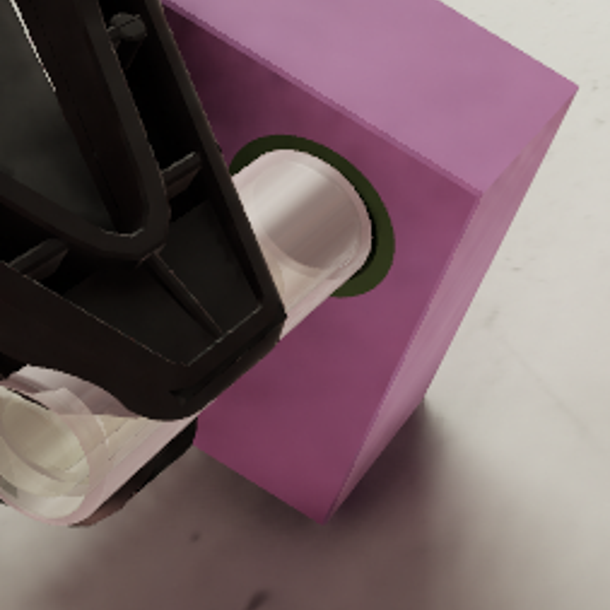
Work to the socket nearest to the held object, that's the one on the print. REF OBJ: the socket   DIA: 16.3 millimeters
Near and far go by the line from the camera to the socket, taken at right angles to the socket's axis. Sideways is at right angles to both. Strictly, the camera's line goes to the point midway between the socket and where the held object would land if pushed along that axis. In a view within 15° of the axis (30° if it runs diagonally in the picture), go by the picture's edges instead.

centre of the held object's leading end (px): (307, 215)
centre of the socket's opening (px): (309, 218)
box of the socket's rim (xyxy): [242, 152, 377, 282]
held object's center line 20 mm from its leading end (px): (170, 327)
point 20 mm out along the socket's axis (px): (183, 333)
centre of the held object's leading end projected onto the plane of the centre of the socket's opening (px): (327, 197)
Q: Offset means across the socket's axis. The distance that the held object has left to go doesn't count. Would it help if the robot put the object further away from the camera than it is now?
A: Yes
